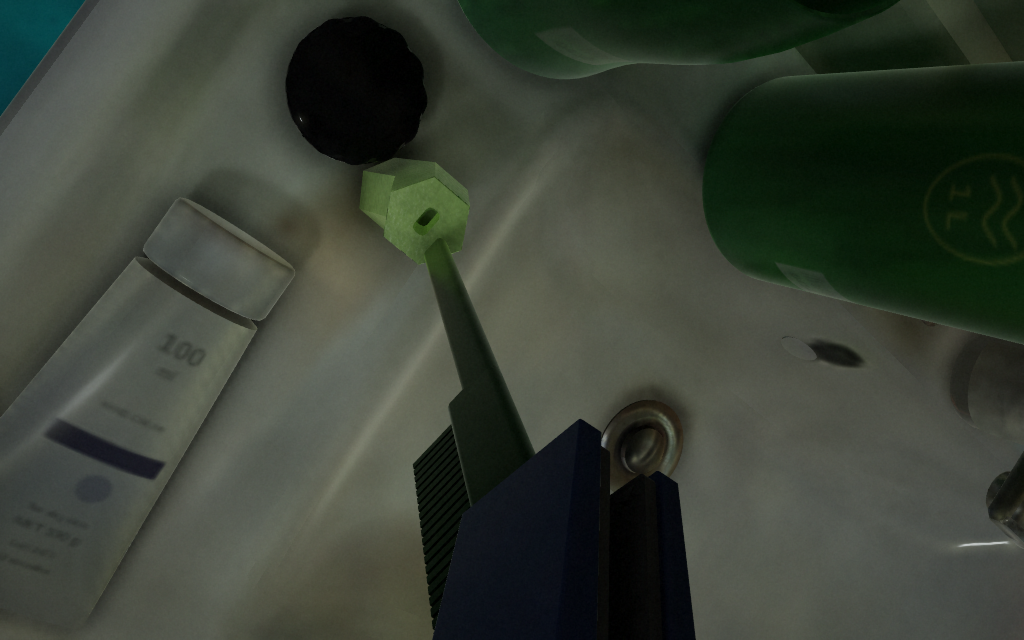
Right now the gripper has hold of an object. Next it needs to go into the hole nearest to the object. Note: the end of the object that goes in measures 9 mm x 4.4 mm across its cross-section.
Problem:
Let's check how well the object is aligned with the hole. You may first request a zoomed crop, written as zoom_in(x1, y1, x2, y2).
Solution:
zoom_in(390, 190, 510, 310)
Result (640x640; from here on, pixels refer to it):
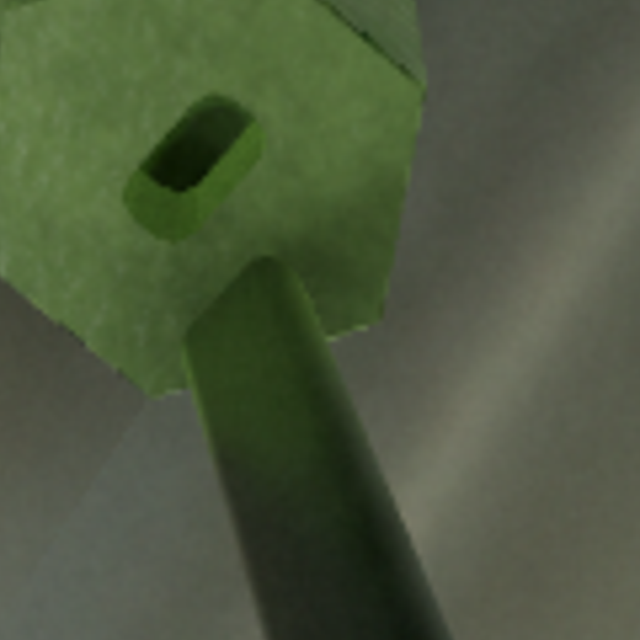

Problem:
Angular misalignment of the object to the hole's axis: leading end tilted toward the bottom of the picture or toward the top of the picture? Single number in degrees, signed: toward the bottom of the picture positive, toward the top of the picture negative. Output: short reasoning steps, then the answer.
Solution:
Leading end at (240, 314)
50 mm back along its center line: (315, 525)
If it were straight, that would be at (230, 547)
The difference has a component of 18.6 px toward the top of the picture
At about 17.89 px/mm, that's 18.6 / 17.89 = 1.0 mm
Its tail end leans asin(1.0 / 50) = 1° that way, so its leading end points toward the bottom of the picture
Final answer: 1

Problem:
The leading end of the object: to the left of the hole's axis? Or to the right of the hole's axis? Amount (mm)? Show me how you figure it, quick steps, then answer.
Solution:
Leading end at (240, 314), hole at (194, 168)
Gap along the axis ≈ 3.2 mm
Pushed straight in, it lands at (241, 301)
Its miss has a component of 42.9 px to the right
Scale that way ≈ 15.68 px/mm
Offset = 42.9 / 15.68 = 2.7 mm
Final answer: right, 2.7 mm

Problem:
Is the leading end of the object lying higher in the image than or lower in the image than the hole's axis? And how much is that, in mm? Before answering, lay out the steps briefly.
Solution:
Leading end at (240, 314), hole at (194, 168)
Gap along the axis ≈ 3.2 mm
Pushed straight in, it lands at (241, 301)
Its miss has a component of 133.8 px toward the bottom of the picture
Scale that way ≈ 15.28 px/mm
Offset = 133.8 / 15.28 = 8.8 mm
Final answer: lower, 8.8 mm

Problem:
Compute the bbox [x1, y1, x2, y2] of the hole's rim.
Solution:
[122, 94, 265, 242]

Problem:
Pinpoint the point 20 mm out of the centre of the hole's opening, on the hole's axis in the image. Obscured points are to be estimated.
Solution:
(187, 242)

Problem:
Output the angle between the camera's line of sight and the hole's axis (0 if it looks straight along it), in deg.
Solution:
13 deg
